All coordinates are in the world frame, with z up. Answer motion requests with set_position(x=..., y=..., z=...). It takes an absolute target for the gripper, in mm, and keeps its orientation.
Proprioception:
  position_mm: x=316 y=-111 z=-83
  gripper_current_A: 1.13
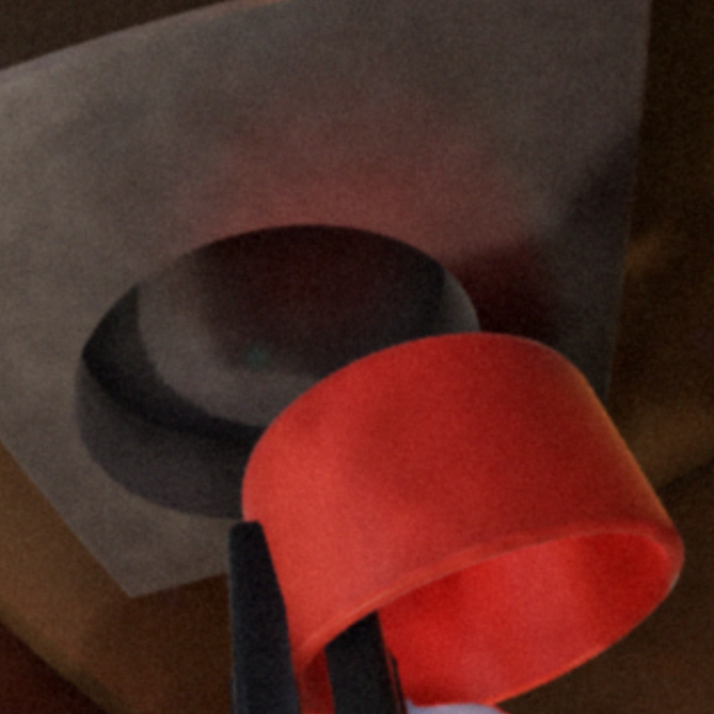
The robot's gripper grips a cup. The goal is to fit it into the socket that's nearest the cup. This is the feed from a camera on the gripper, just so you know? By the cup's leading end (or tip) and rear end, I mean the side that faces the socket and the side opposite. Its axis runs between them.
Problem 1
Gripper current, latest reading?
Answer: 1.13 A

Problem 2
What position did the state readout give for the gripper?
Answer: x=316 y=-111 z=-83

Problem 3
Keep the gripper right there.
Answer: set_position(x=316, y=-111, z=-83)
